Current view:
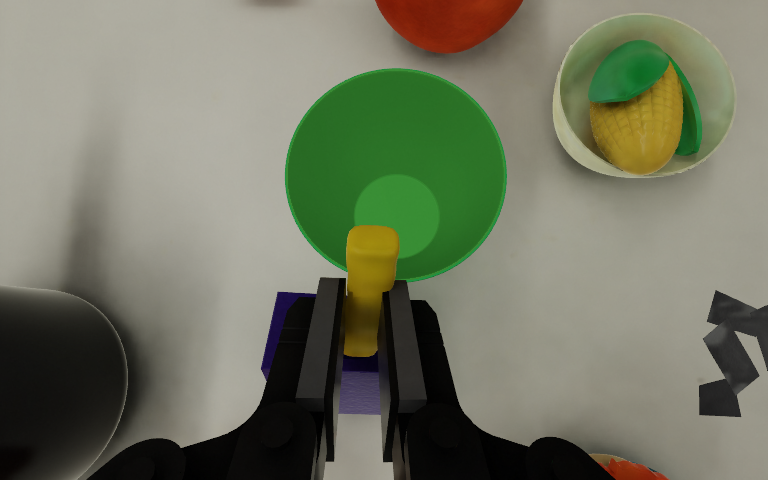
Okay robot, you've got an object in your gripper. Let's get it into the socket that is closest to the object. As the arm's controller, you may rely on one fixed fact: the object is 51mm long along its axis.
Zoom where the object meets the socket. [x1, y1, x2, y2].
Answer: [290, 240, 460, 410]
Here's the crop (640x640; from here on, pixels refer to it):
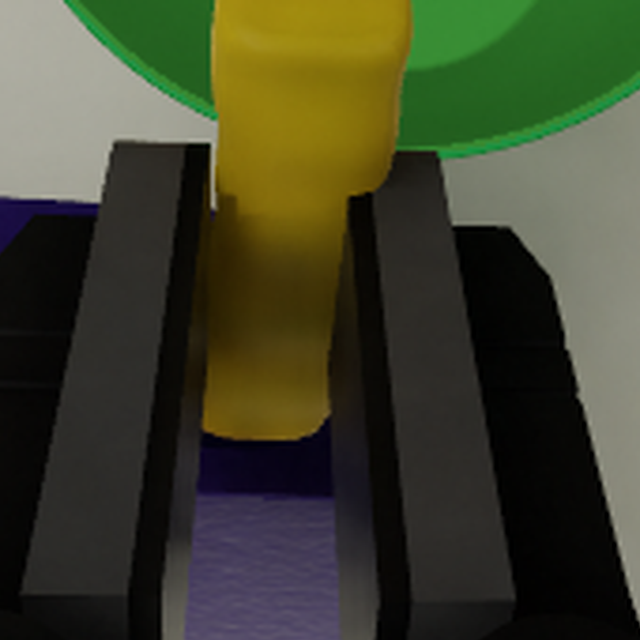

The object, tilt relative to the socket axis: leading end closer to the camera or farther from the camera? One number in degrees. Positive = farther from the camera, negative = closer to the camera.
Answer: -4

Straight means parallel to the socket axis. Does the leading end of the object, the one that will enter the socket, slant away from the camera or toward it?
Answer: toward

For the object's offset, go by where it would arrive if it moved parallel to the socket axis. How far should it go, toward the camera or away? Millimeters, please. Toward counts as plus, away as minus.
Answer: -1 mm

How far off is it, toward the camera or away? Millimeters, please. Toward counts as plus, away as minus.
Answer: +1 mm

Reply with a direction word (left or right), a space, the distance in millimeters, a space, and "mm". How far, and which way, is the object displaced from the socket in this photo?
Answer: right 2 mm

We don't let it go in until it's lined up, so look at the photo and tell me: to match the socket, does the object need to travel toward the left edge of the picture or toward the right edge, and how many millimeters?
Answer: Toward the left edge, 2 mm
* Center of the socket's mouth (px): (231, 390)
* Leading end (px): (257, 396)
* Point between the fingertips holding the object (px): (271, 309)
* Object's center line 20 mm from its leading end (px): (274, 273)
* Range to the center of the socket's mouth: 12.6 cm
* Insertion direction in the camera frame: [-0.11, 0.63, 0.77]
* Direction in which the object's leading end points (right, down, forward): [-0.12, 0.68, 0.72]
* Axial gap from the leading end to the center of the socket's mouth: 3 mm
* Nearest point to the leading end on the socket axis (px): (232, 377)
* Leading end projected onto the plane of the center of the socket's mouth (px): (256, 408)
